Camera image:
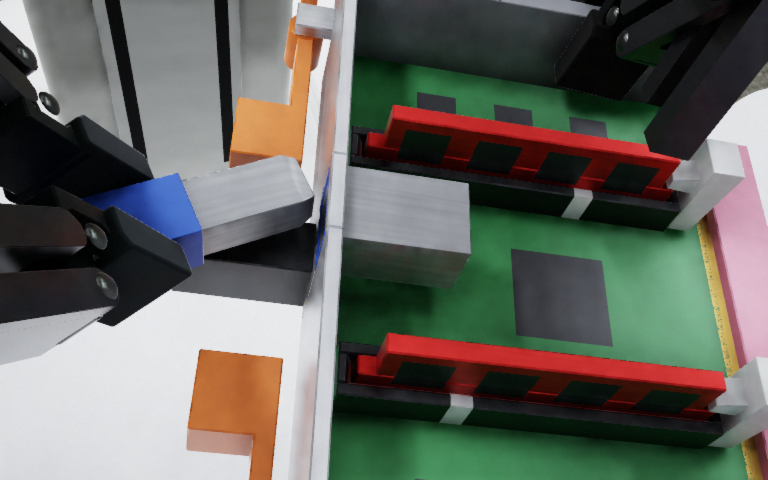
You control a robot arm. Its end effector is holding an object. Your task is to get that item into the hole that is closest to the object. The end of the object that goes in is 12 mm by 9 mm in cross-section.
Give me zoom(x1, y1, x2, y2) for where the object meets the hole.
zoom(110, 60, 340, 290)
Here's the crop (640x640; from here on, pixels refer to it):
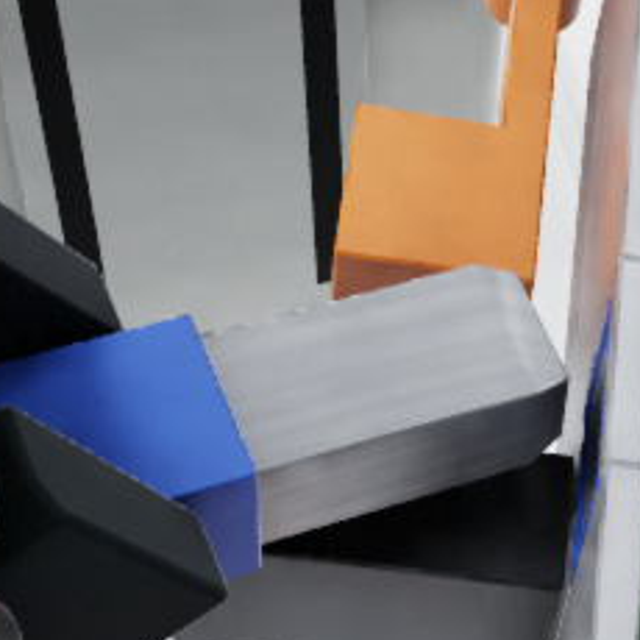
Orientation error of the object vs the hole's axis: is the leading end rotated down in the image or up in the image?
Up
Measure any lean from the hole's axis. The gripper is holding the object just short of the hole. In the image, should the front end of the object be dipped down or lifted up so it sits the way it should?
down
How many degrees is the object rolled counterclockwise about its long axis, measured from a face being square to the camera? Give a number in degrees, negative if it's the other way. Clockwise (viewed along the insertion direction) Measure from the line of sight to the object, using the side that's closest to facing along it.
34
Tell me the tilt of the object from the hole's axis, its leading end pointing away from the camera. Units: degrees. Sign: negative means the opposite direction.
14
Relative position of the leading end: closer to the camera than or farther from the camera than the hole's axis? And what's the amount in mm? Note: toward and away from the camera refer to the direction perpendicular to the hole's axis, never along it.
Unclear from this view: probably between 2.0 mm closer and 8.0 mm farther. A closer look or another angle would help.
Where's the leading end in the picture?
x=540, y=353
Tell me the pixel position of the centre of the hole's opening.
x=591, y=439
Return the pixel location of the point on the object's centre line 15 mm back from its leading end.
x=339, y=410
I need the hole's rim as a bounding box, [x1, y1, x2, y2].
[574, 322, 608, 556]
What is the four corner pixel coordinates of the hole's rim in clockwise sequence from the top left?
x=608, y=322, x=595, y=478, x=574, y=556, x=587, y=404
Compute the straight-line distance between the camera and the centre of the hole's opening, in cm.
17.3 cm
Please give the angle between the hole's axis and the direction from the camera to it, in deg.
85
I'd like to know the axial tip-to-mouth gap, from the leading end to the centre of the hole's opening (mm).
4.2
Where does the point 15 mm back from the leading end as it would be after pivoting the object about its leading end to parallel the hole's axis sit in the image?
x=328, y=322
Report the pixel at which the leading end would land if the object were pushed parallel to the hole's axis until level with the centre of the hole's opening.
x=599, y=361
